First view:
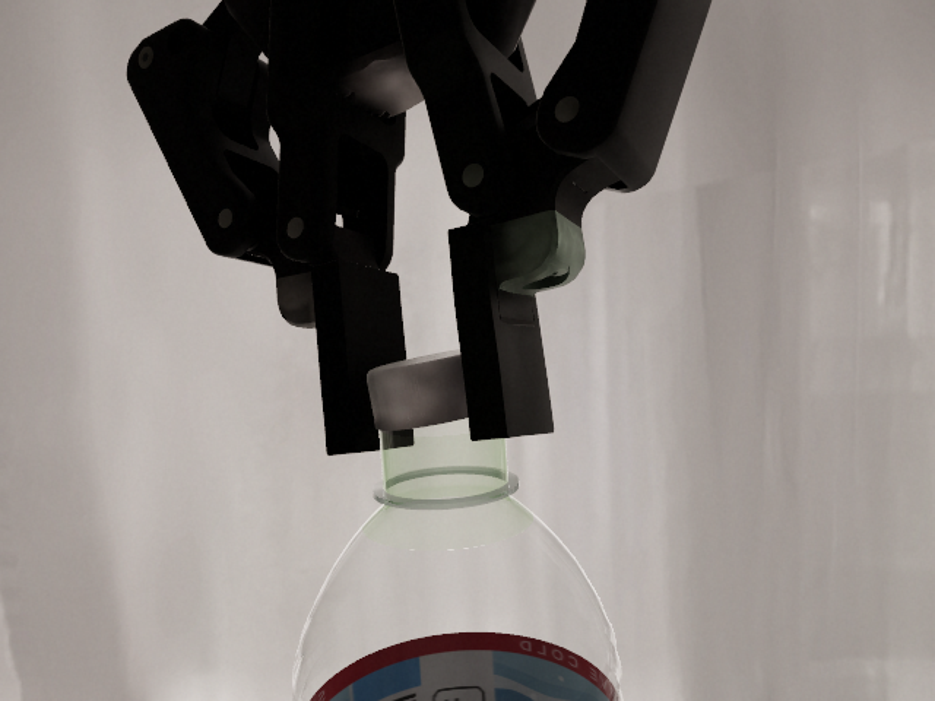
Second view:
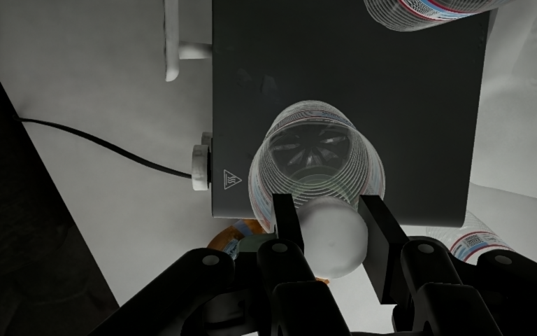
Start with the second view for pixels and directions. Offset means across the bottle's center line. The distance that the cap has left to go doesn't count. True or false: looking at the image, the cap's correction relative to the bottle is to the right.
False

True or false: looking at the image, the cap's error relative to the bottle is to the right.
True

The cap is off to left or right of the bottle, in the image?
Right

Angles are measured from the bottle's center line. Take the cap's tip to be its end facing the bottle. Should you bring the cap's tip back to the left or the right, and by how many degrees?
The right, 8°

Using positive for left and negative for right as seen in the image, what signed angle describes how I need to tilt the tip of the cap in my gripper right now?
-8°

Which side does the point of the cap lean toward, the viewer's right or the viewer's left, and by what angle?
The viewer's left, 8°

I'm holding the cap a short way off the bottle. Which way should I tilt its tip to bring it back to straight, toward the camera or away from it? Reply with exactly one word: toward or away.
toward

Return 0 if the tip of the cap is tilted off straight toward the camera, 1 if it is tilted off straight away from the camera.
1

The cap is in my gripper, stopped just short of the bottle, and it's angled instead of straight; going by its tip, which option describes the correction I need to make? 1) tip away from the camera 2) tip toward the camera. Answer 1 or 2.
2

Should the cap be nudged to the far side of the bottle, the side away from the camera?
No

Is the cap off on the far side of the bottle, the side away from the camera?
Yes

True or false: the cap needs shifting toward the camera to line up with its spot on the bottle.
True
